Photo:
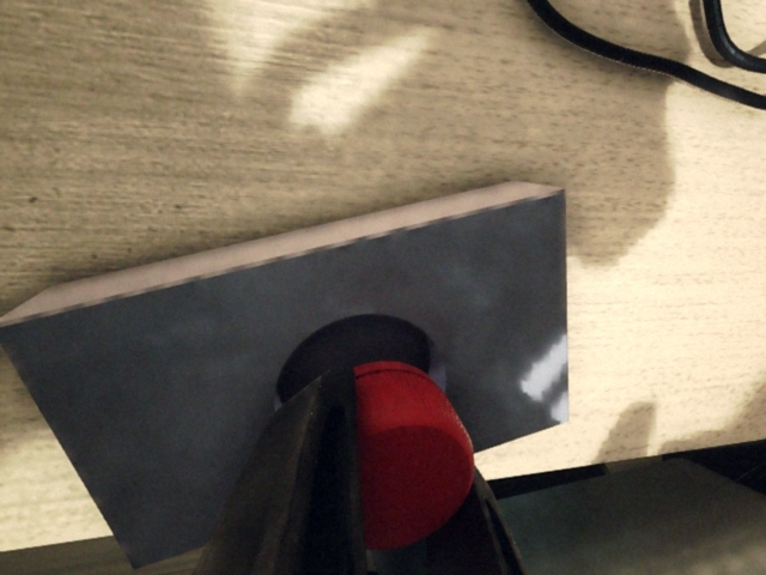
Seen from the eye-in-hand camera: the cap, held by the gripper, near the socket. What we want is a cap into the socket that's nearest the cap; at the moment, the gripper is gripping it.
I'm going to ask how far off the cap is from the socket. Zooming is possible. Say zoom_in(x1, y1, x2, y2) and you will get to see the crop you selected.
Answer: zoom_in(190, 250, 500, 560)
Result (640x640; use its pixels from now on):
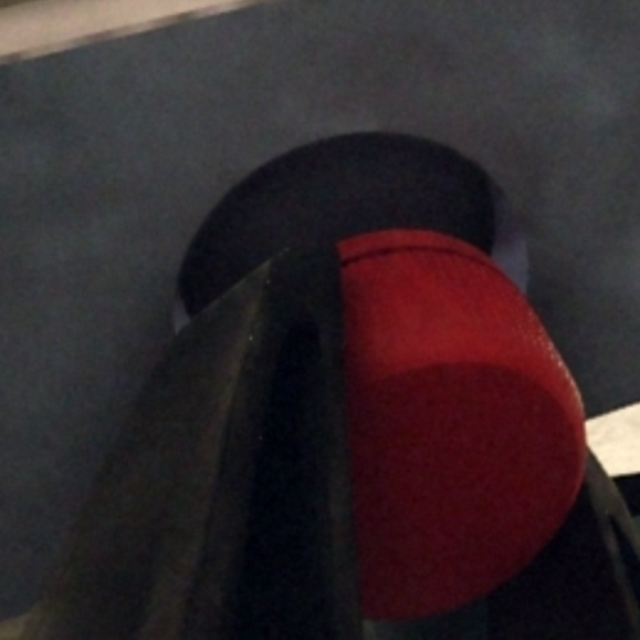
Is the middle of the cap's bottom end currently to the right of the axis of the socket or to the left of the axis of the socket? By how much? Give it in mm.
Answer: right, 0.1 mm
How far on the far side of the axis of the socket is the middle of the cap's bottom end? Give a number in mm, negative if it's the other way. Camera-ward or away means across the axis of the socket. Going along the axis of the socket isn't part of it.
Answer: 6.1
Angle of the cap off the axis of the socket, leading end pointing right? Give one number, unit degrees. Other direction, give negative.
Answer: 0
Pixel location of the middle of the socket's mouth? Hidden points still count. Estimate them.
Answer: (359, 299)
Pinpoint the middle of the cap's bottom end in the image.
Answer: (384, 366)
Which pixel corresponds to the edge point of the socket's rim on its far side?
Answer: (406, 431)
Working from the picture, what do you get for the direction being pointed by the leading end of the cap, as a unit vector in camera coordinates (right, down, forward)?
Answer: [-0.24, -0.31, 0.92]
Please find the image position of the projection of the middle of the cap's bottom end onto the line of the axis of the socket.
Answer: (366, 319)
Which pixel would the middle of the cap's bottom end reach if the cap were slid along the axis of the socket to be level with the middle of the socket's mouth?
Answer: (377, 345)
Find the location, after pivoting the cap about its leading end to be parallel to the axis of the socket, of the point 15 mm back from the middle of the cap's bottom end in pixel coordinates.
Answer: (424, 479)
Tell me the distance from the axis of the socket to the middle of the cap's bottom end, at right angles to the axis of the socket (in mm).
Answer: 6.1 mm
